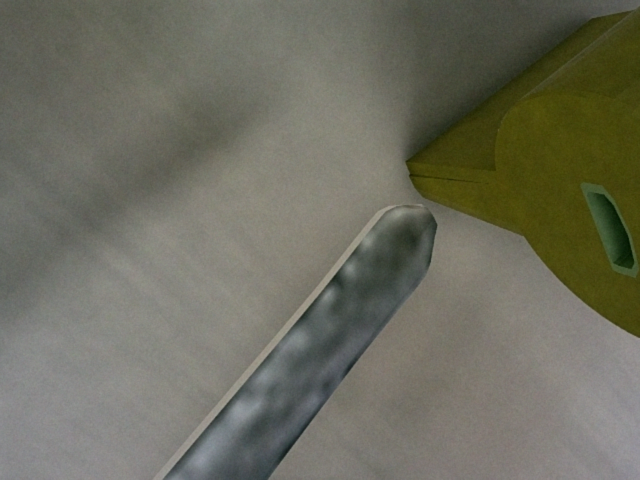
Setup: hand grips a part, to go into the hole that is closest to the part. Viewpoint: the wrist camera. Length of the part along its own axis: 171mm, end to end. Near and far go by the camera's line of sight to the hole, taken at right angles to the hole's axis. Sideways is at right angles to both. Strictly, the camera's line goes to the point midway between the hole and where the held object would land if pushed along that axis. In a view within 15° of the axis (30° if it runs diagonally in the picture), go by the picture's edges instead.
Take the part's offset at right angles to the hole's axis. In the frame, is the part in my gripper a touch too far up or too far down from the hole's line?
up

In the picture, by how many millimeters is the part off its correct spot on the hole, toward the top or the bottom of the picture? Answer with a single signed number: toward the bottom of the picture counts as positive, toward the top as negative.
-15.2 mm

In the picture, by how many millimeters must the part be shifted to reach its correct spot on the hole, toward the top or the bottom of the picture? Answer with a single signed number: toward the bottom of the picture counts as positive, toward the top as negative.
+15.2 mm

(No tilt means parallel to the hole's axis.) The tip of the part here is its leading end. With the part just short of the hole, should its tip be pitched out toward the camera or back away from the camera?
Out toward the camera

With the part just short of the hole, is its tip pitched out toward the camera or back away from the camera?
Back away from the camera

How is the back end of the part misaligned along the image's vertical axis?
Tilted down

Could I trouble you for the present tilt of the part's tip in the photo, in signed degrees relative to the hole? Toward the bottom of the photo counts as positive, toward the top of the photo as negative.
-12°
